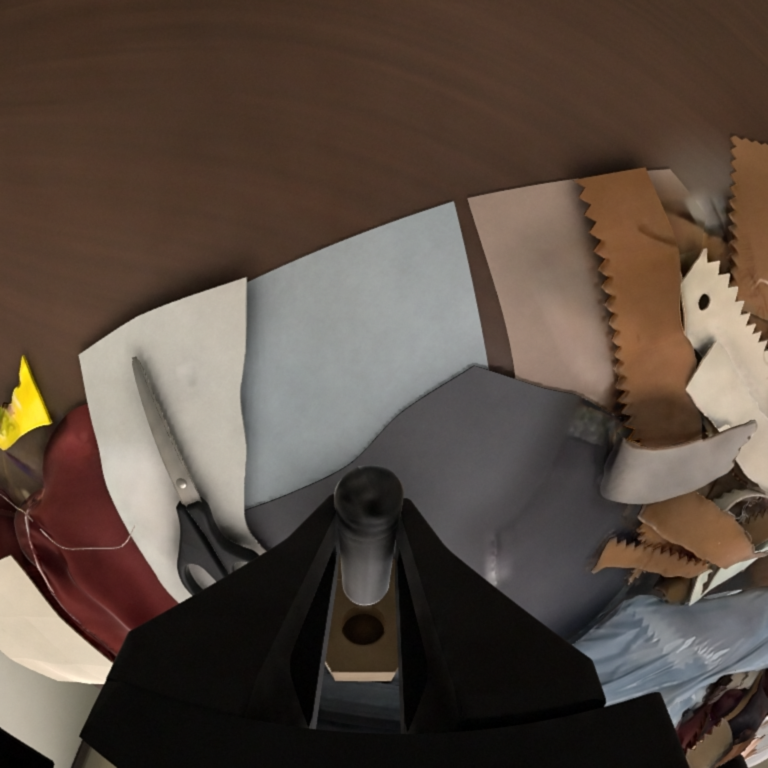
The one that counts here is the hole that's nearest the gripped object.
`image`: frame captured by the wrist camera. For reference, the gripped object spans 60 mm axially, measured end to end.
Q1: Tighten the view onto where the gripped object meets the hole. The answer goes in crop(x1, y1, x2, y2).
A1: crop(260, 450, 500, 690)
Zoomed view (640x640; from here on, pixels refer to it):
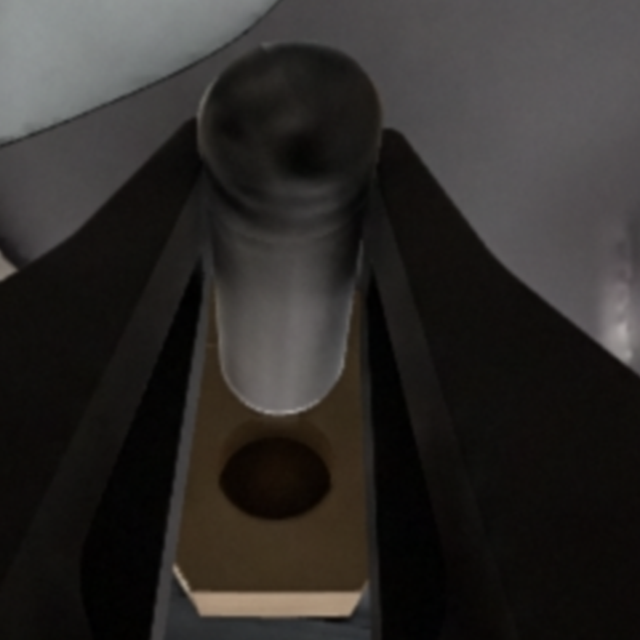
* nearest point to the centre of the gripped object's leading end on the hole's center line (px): (279, 402)
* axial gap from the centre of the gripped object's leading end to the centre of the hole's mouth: 31.5 mm
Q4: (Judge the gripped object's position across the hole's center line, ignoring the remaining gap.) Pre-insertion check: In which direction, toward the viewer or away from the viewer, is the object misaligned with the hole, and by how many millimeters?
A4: Away from the viewer, 4.7 mm
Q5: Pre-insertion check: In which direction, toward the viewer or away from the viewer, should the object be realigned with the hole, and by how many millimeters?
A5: Toward the viewer, 4.7 mm
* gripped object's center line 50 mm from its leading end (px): (284, 158)
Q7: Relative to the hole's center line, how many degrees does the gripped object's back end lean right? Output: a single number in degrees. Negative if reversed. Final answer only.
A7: -1
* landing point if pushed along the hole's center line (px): (276, 438)
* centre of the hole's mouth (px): (275, 465)
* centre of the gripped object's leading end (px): (280, 371)
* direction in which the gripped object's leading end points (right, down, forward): [-0.05, 0.81, 0.58]
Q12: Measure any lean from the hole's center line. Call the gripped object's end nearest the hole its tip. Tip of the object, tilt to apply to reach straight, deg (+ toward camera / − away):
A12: -4°
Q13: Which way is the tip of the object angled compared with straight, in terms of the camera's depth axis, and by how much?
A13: Toward the camera, 4°
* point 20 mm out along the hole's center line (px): (277, 428)
